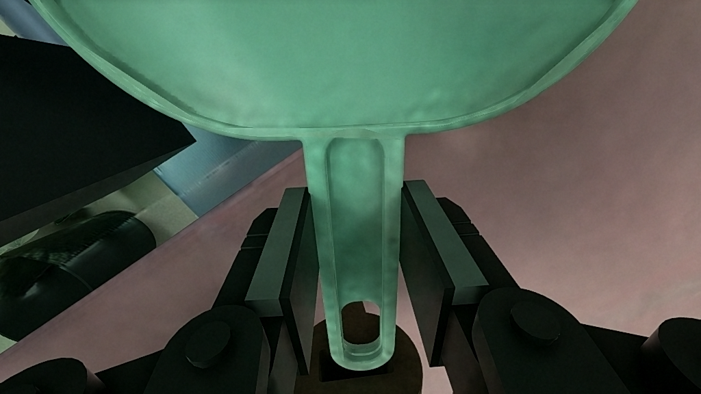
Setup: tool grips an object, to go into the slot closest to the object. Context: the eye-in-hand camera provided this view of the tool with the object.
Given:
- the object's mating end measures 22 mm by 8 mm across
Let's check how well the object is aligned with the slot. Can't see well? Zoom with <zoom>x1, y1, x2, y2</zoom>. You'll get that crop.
<zoom>150, 24, 520, 394</zoom>
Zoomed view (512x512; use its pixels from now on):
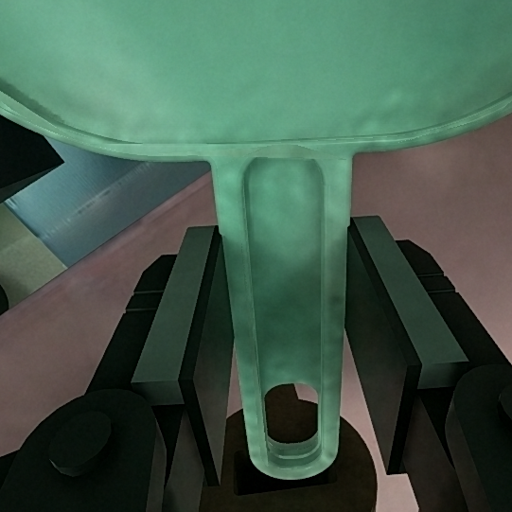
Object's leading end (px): (294, 467)
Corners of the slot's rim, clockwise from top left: (233, 451), (327, 439), (338, 482), (233, 496)
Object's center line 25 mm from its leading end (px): (290, 392)
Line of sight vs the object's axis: 35.9°
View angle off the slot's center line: 37.2°
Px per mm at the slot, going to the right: 3.8
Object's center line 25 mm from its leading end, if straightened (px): (291, 390)
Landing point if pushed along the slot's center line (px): (294, 473)
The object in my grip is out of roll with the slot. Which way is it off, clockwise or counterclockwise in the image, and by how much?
Clockwise, by 4.4°.
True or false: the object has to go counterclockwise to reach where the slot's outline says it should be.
True.
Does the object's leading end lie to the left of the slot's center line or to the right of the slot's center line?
Right
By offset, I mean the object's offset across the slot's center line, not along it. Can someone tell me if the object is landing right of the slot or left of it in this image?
It's landing right of it.
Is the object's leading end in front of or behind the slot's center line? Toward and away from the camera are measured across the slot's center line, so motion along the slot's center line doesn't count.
In front
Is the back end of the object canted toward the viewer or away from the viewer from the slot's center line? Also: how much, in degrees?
Toward, 1.1°
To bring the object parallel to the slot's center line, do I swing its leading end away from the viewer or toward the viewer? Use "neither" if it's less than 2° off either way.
neither
